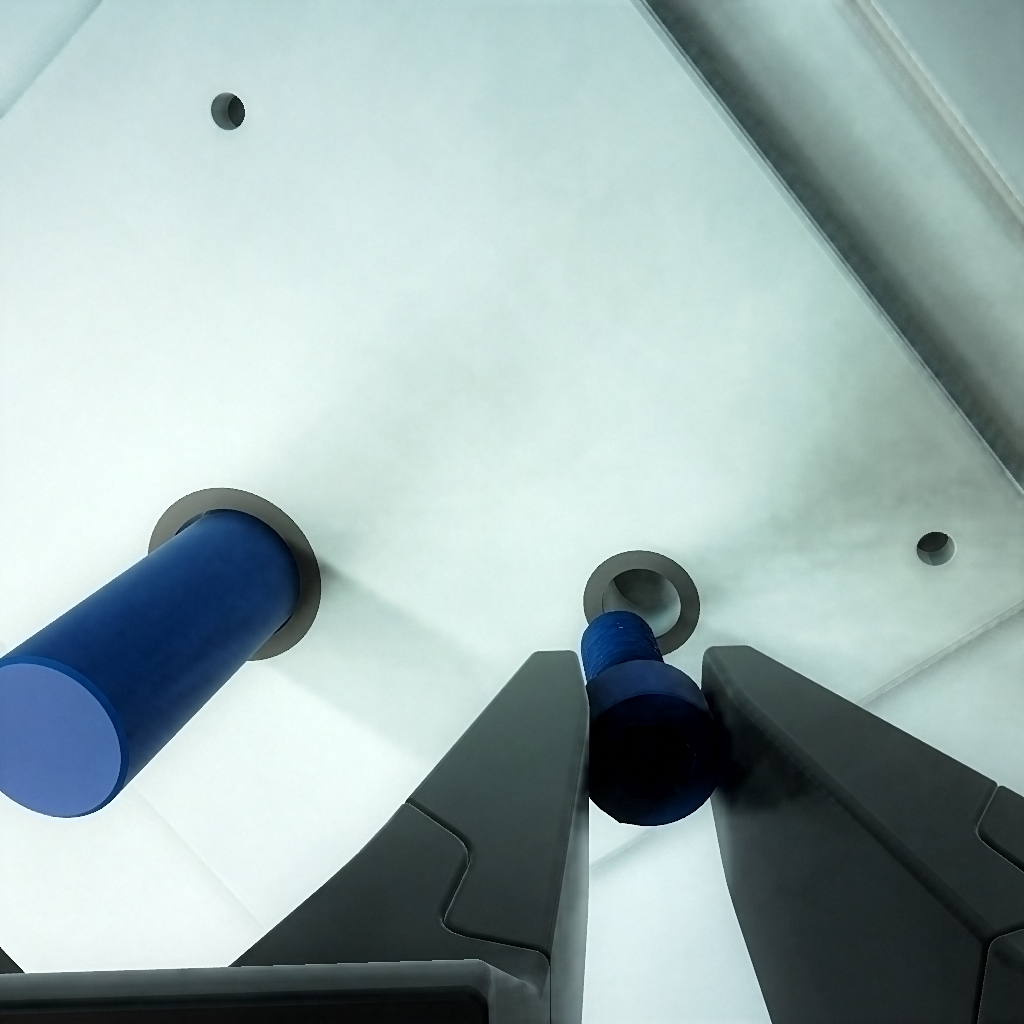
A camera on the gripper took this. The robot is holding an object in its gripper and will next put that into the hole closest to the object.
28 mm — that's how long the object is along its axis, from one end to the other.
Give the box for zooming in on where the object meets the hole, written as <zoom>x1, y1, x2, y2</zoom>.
<zoom>420, 490, 770, 840</zoom>
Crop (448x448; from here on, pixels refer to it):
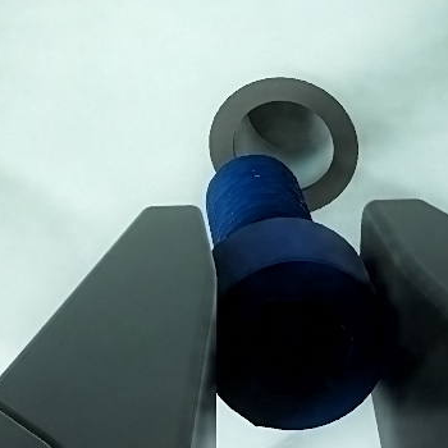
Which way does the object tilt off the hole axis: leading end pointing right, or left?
left
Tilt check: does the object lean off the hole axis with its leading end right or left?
left
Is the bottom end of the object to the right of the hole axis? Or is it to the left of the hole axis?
left
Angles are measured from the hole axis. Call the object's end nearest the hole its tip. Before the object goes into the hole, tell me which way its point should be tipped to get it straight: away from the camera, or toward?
Toward
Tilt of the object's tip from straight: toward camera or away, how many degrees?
Away, 6.8°
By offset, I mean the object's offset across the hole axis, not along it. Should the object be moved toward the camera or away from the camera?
toward the camera
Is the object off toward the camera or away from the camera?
away from the camera
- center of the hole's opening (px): (282, 147)
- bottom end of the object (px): (252, 196)
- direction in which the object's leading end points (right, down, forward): [-0.02, -0.25, 0.97]
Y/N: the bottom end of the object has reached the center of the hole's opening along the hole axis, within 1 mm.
no
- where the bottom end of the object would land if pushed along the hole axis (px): (259, 170)
